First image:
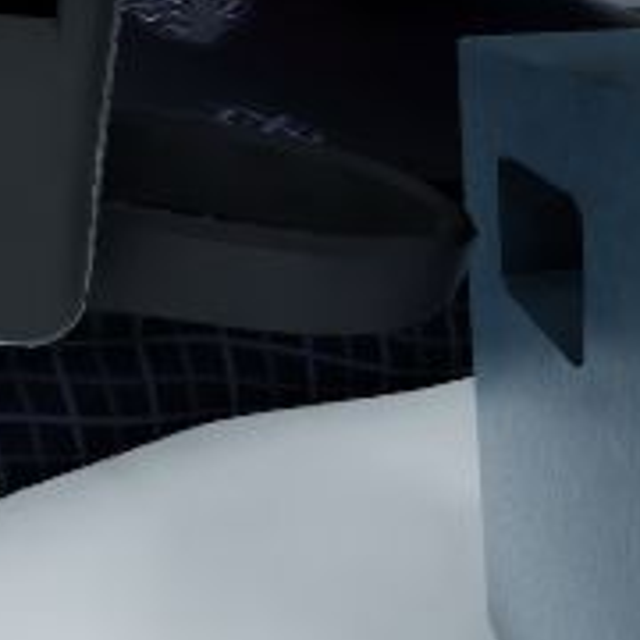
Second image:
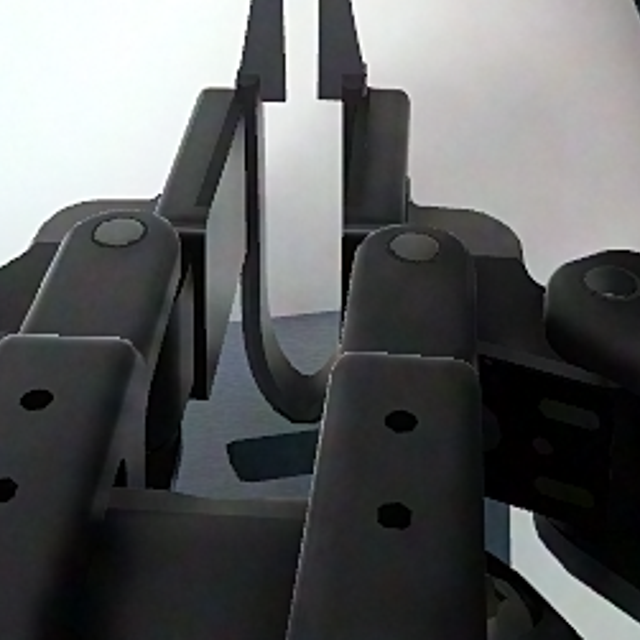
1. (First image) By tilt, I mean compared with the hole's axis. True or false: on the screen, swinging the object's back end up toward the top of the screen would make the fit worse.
True

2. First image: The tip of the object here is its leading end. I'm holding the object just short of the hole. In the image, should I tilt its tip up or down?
Up

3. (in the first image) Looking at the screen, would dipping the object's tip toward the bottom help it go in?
No

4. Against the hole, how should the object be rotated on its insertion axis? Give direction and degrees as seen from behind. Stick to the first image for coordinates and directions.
Anticlockwise 20°

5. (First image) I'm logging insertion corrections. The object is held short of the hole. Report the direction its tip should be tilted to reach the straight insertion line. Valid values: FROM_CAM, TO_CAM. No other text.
TO_CAM

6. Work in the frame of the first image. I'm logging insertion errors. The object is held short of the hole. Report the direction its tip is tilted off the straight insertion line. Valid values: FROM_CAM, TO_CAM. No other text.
FROM_CAM
